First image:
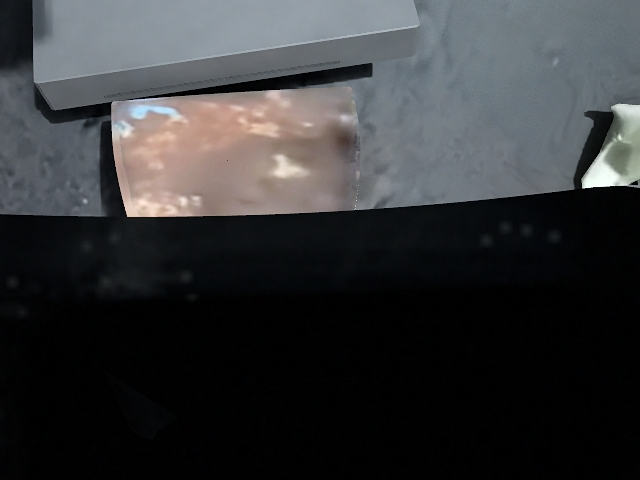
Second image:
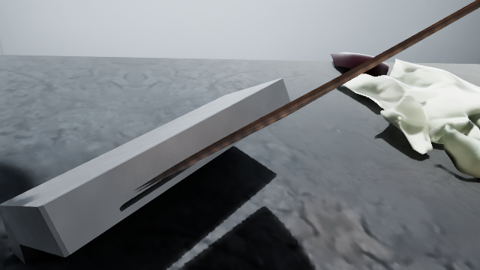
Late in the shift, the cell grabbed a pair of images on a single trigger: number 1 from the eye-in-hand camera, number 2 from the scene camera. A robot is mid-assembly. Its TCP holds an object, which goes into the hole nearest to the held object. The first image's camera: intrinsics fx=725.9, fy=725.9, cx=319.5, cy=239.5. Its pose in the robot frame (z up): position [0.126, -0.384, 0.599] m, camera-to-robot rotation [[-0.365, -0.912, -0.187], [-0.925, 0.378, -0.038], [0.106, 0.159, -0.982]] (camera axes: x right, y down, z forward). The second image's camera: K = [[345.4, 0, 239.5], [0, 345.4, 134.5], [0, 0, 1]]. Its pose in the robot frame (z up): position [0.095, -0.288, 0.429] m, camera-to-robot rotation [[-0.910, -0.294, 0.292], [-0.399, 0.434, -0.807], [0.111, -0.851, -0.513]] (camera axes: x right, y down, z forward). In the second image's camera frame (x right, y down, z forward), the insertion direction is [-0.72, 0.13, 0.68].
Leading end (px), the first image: (233, 93)
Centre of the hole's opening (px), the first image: (223, 79)
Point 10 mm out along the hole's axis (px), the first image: (226, 105)
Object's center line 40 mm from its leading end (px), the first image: (238, 186)
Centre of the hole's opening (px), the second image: (206, 153)
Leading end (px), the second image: (222, 147)
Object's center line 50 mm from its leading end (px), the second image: (328, 88)
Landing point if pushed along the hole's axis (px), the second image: (211, 149)
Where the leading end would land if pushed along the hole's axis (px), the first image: (231, 76)
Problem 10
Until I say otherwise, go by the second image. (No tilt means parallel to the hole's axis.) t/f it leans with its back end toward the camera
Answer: true
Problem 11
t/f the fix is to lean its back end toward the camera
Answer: false
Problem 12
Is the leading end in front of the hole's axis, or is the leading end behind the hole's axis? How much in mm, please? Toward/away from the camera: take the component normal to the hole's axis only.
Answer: Behind, 2 mm
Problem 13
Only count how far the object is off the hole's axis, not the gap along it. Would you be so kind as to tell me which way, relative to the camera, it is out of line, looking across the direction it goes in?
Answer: Away from the camera
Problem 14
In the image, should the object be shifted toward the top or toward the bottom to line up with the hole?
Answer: Toward the bottom
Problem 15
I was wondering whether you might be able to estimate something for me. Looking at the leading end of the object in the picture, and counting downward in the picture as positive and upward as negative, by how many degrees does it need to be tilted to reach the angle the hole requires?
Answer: -13°
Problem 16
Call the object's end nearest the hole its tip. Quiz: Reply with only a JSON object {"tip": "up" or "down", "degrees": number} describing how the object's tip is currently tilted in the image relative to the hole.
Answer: {"tip": "down", "degrees": 13}
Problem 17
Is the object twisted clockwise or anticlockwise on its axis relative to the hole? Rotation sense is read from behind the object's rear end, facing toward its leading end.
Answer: Clockwise
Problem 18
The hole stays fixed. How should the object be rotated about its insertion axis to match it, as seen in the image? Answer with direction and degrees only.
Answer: counterclockwise 5 degrees
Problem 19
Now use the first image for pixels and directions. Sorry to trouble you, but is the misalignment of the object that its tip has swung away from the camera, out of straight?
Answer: Yes
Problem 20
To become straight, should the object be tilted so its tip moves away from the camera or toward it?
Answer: It should be tilted so its tip moves toward the camera.
